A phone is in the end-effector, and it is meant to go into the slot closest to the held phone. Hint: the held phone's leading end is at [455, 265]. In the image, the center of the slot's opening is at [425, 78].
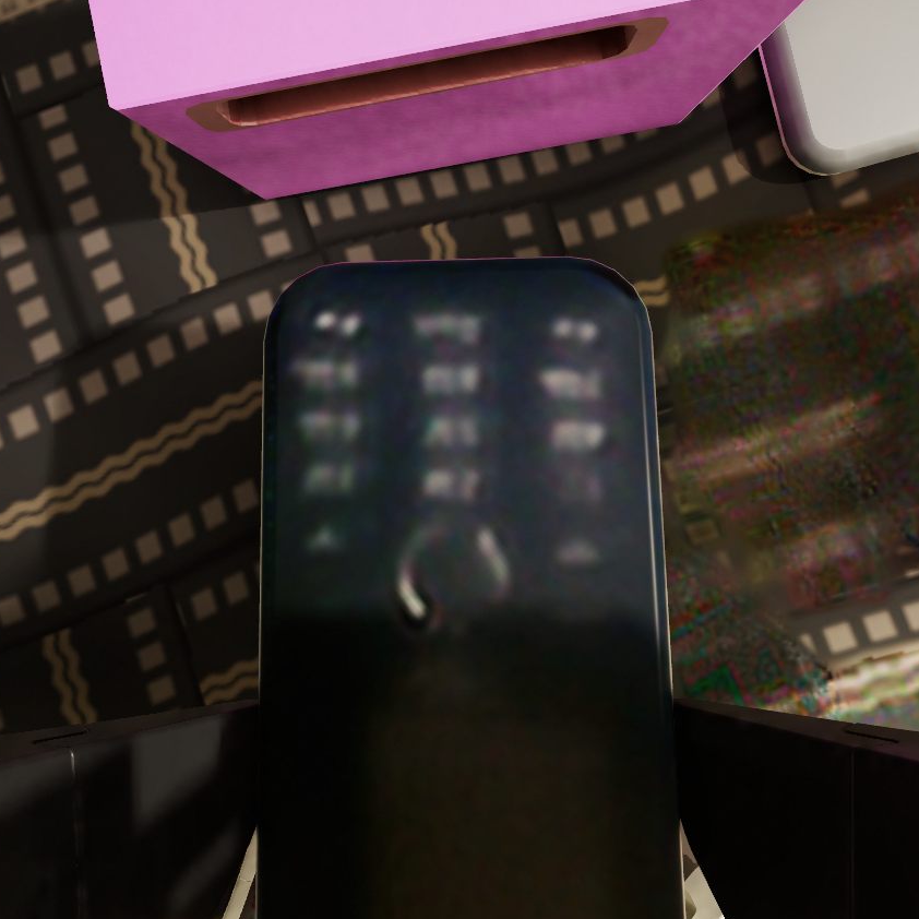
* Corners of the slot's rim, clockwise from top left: [208, 104], [642, 21], [623, 55], [237, 128]
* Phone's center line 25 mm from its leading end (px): [458, 428]
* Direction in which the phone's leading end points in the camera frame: [-0.02, -0.99, 0.15]
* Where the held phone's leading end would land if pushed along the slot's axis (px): [426, 97]
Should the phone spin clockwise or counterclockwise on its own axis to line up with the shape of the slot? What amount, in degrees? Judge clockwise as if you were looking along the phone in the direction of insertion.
2° counterclockwise
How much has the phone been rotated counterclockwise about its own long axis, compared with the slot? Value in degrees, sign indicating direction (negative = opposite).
-2
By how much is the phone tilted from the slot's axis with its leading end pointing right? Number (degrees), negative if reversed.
8
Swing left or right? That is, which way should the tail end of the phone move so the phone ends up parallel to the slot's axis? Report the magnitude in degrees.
8° right
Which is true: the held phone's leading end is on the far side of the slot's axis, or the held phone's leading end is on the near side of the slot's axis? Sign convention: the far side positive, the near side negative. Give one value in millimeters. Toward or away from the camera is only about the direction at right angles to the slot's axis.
9.6
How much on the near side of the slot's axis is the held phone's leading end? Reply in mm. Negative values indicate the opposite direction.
-9.6
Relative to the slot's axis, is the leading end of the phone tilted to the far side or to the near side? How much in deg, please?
13° to the far side
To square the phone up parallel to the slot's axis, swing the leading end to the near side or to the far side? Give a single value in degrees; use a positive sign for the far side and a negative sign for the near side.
-13
